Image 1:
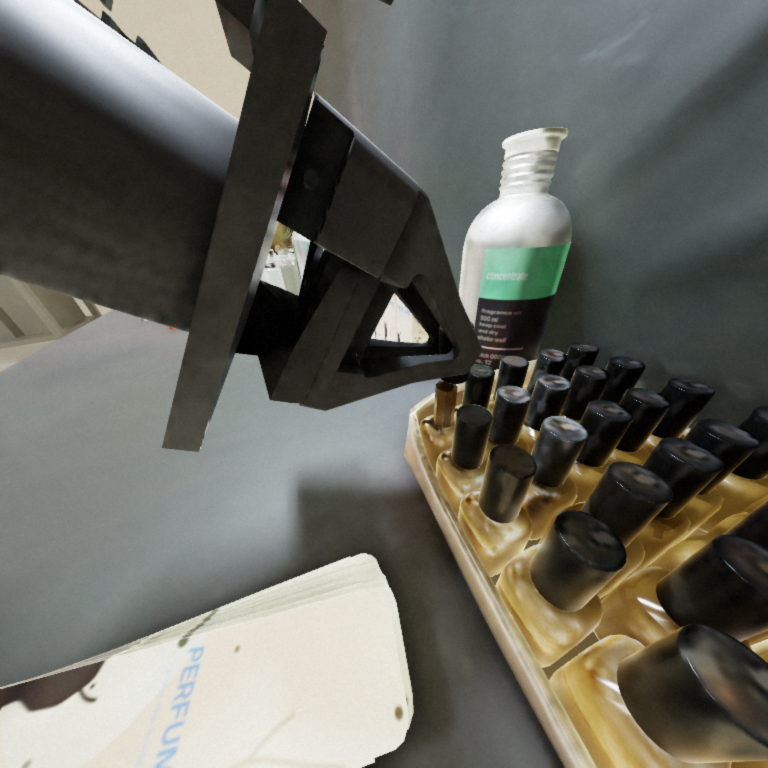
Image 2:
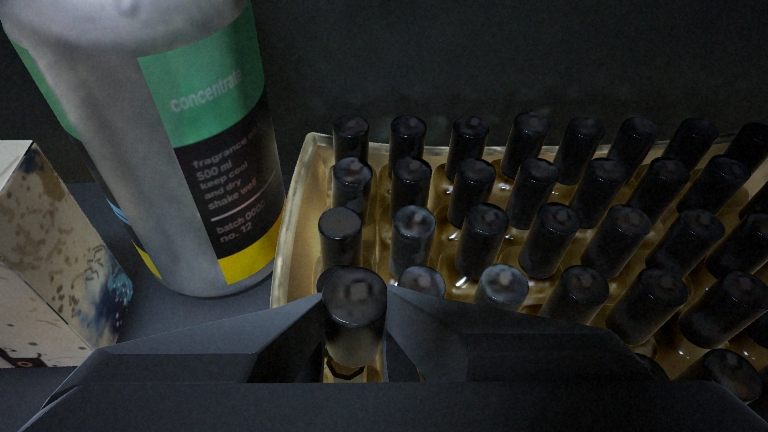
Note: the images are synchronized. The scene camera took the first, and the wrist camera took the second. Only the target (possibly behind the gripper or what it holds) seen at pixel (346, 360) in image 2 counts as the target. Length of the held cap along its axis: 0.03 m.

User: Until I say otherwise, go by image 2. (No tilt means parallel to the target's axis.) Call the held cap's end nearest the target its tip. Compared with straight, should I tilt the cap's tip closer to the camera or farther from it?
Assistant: Closer to the camera.

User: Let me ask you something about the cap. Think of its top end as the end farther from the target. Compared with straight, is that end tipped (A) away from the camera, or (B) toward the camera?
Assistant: B

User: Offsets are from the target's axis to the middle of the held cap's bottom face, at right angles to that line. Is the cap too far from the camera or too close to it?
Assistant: Too far from the camera, by 2.8 mm.

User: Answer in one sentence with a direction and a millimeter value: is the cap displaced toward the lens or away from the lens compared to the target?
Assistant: It is displaced 2.8 mm away from the lens.

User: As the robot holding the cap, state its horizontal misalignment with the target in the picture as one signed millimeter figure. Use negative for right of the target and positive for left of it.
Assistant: -2.4 mm

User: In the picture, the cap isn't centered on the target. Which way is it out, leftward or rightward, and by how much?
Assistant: Rightward, 2.4 mm
